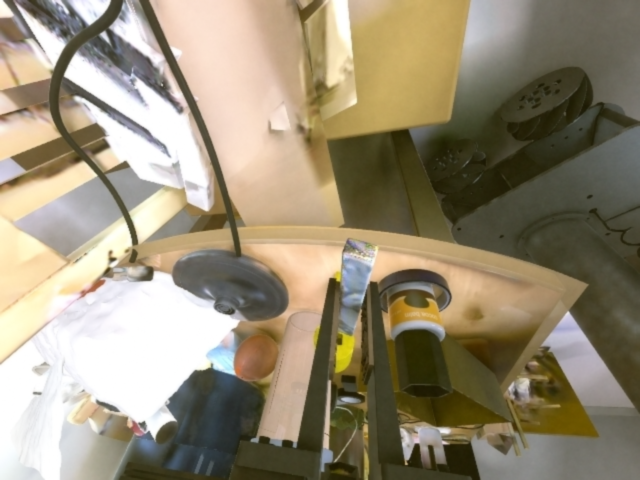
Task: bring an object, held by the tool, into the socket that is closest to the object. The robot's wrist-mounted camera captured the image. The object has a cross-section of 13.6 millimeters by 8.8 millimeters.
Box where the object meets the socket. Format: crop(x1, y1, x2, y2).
crop(280, 270, 380, 370)
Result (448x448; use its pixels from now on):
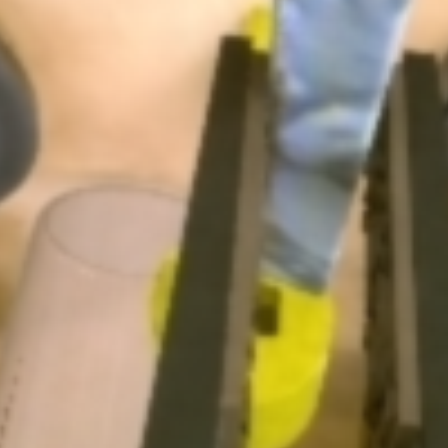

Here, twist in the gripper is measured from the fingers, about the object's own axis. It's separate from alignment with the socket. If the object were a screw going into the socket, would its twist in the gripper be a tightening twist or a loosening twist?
It would be a tightening twist of 14.6 degrees.

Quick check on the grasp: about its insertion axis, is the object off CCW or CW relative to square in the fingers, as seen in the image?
CW

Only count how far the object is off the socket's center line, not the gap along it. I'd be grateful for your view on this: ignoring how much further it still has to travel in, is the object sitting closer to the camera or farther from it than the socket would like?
closer

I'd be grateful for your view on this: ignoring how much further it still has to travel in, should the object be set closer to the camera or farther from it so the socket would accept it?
farther

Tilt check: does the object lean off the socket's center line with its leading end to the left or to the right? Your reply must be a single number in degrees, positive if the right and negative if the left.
0.0

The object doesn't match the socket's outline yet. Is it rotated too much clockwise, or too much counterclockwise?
It's rotated too much clockwise.

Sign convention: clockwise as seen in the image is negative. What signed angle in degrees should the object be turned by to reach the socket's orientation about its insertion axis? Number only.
14.5

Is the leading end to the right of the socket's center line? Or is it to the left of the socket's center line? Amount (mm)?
right, 9 mm

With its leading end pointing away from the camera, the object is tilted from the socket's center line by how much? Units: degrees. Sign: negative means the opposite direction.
+10.2

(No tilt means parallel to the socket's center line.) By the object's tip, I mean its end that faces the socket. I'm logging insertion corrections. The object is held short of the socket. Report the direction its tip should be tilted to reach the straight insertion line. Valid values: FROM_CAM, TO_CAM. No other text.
TO_CAM

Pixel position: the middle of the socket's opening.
(242, 307)

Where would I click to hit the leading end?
(295, 263)

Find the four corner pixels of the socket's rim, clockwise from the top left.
(207, 277), (281, 286), (278, 337), (202, 328)

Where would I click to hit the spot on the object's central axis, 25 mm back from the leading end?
(303, 220)

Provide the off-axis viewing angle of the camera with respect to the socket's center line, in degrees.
23.5°

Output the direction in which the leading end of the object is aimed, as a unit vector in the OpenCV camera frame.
[0.04, 0.58, 0.81]

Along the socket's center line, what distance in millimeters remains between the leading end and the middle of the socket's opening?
29 mm

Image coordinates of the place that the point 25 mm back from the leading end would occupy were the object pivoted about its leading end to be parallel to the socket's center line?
(305, 194)

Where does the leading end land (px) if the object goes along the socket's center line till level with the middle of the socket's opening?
(284, 330)

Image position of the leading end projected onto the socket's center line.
(248, 239)

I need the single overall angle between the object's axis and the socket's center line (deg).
10.2°
